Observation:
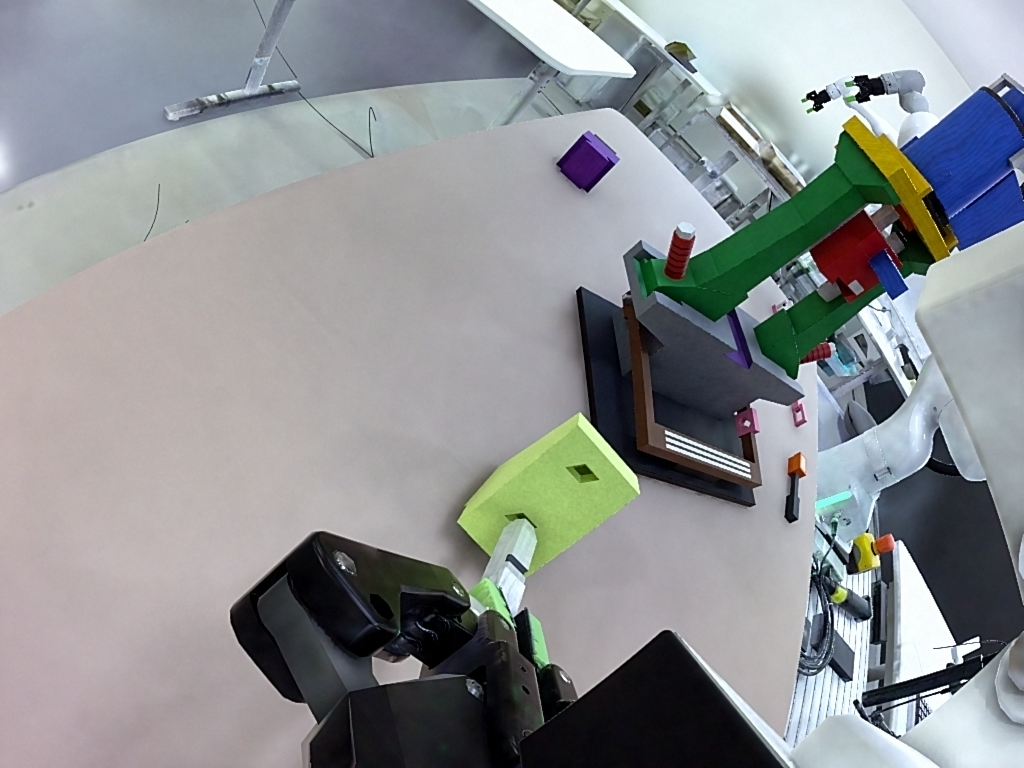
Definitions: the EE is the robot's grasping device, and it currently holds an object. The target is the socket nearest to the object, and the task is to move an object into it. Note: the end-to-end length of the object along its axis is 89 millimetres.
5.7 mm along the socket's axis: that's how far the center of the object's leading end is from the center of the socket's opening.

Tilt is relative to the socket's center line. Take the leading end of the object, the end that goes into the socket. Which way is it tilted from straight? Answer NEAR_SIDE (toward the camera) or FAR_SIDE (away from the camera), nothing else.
NEAR_SIDE
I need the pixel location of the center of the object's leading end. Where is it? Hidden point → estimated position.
[524, 523]
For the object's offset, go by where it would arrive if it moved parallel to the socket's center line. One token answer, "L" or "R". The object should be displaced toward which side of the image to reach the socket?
L
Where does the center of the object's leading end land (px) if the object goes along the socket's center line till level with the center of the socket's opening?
[526, 518]
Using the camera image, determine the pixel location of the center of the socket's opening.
[520, 521]
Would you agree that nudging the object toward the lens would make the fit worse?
Yes
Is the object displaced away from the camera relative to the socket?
No
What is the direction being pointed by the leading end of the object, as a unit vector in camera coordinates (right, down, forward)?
[0.19, -0.22, 0.96]
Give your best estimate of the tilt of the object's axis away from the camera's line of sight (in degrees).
29.4 degrees
